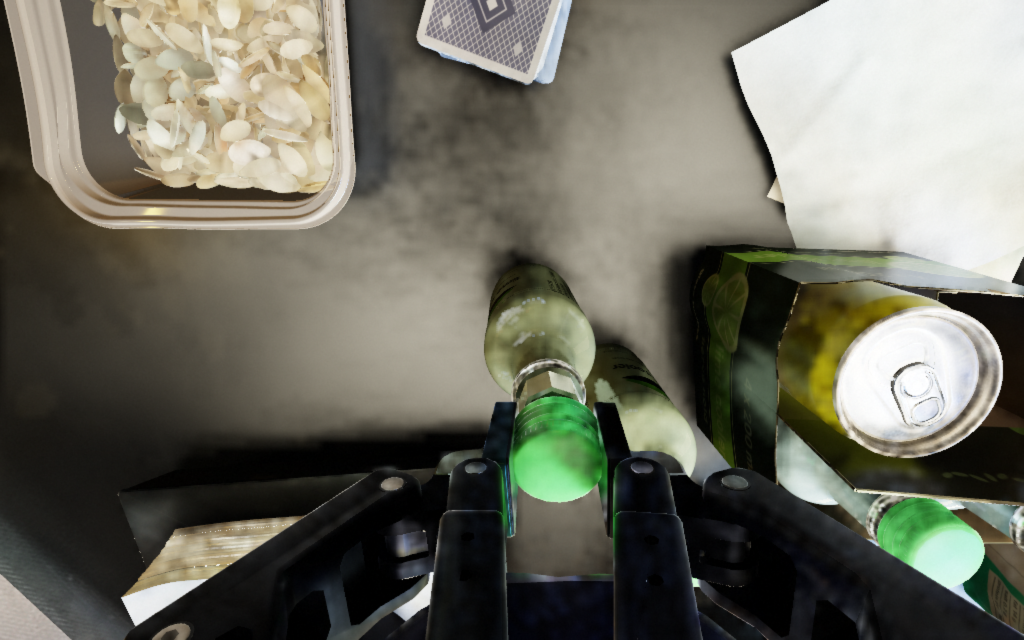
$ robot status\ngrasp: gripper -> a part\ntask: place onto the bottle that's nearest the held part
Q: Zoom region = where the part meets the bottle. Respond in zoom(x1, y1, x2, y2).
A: zoom(440, 340, 590, 490)
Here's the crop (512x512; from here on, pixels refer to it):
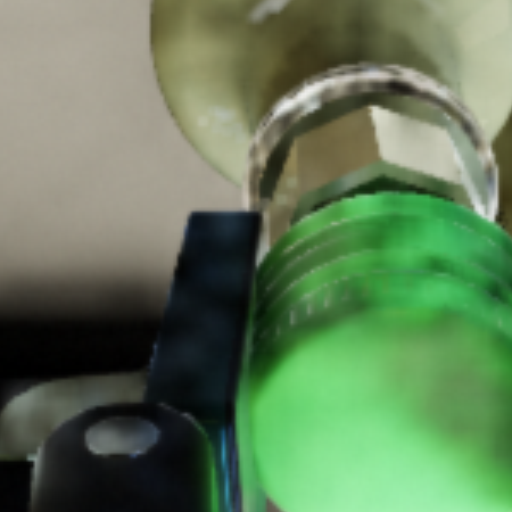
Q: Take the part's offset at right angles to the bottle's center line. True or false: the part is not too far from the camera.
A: False
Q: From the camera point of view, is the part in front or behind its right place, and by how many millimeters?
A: Behind, 1 mm
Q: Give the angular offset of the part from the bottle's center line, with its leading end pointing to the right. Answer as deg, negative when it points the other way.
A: 6.0
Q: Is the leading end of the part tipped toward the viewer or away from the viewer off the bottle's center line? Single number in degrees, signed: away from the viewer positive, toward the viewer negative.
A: -9.0
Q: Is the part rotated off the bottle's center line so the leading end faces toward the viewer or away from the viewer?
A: Toward
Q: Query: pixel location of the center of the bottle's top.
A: (386, 265)
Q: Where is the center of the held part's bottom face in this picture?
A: (395, 307)
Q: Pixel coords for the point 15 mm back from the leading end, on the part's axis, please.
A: (397, 422)
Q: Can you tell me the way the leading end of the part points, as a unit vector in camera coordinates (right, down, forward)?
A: [0.06, -0.42, 0.90]
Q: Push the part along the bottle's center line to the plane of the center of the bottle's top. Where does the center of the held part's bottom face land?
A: (388, 271)
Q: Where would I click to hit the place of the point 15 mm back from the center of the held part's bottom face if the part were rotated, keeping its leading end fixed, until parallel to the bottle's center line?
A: (412, 394)
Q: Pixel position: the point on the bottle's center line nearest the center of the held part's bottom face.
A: (392, 301)
